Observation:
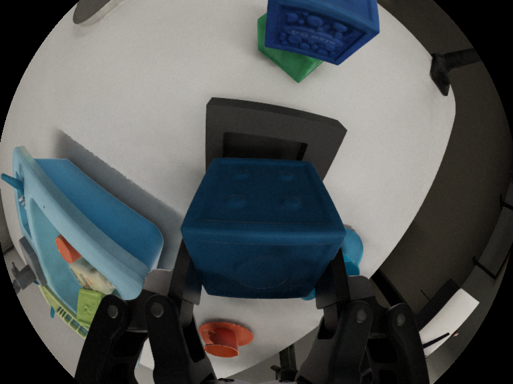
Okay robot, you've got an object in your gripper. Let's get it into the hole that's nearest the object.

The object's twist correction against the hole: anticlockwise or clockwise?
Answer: The twist correction is clockwise.
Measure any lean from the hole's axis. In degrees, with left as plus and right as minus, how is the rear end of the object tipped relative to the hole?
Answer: +2°
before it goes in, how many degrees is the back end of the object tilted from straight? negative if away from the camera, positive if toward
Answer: +10°
